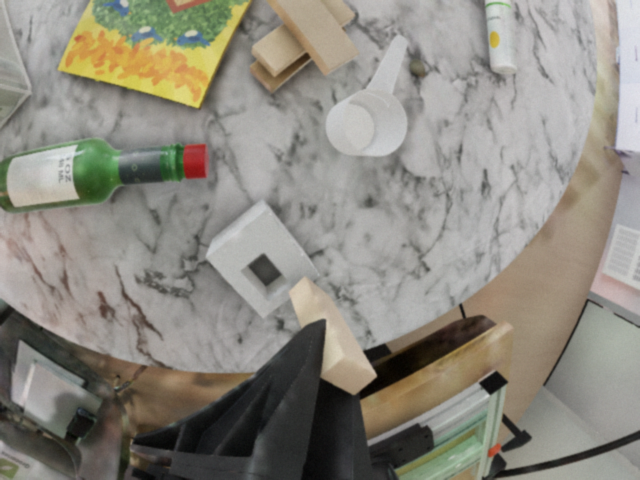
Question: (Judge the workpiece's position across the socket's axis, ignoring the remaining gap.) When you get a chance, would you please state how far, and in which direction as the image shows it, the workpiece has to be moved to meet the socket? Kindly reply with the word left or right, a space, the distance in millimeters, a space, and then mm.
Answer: left 24 mm
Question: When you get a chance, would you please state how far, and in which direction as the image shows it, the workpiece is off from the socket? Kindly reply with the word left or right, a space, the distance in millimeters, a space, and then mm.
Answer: right 24 mm
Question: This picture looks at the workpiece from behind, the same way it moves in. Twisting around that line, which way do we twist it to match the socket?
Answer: Clockwise.
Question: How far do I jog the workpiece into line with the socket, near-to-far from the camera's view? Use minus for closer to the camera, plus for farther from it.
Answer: -13 mm
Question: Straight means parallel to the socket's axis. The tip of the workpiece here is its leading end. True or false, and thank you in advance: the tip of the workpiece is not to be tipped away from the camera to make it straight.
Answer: False
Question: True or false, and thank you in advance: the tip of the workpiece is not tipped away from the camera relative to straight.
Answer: True
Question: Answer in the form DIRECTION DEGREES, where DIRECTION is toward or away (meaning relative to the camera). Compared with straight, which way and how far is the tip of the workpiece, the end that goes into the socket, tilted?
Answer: toward 4
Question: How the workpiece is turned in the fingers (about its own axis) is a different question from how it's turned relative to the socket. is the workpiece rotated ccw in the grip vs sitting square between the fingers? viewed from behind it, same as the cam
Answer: yes
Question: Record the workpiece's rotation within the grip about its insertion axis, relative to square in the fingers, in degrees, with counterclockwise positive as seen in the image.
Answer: +7°
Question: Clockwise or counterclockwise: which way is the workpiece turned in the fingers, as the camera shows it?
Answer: counterclockwise
